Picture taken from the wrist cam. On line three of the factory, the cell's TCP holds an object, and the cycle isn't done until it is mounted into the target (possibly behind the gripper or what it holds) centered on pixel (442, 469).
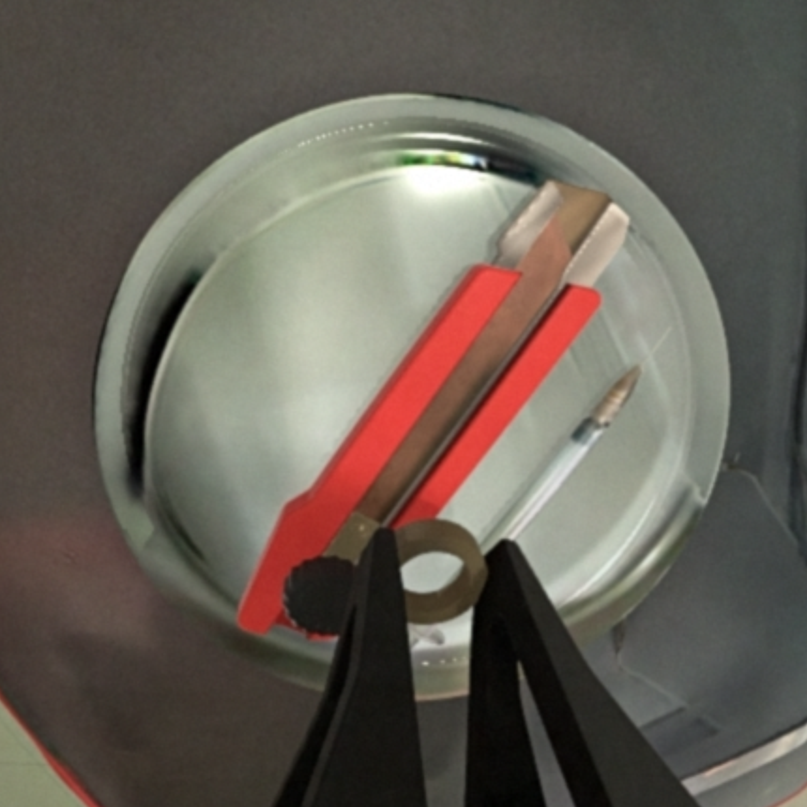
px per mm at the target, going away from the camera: 3.9
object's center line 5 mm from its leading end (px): (430, 577)
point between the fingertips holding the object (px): (437, 546)
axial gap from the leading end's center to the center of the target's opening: 12 mm
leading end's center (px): (426, 563)
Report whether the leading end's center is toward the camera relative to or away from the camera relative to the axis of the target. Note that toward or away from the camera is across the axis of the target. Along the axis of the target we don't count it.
away
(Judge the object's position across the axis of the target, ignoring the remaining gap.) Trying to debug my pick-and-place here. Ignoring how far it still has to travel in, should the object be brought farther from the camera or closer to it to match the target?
Closer
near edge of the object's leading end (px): (410, 520)
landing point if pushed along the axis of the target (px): (417, 532)
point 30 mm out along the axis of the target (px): (476, 547)
